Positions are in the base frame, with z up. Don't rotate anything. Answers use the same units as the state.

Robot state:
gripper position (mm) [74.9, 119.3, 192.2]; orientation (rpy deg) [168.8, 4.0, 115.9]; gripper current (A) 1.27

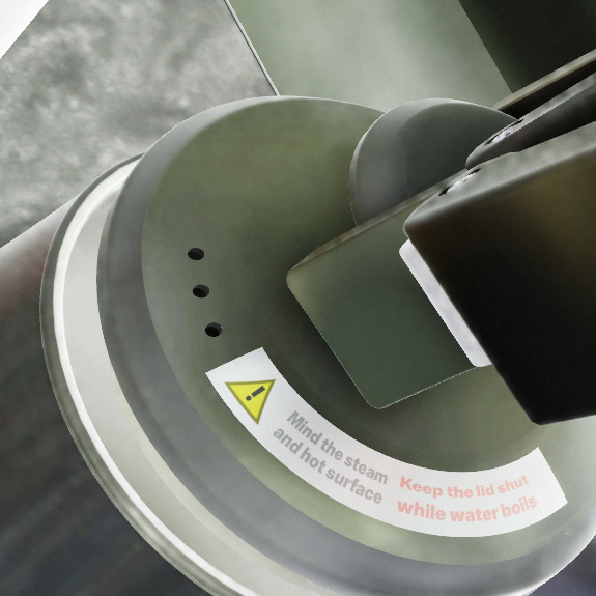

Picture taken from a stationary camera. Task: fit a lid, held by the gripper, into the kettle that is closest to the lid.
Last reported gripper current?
1.27 A
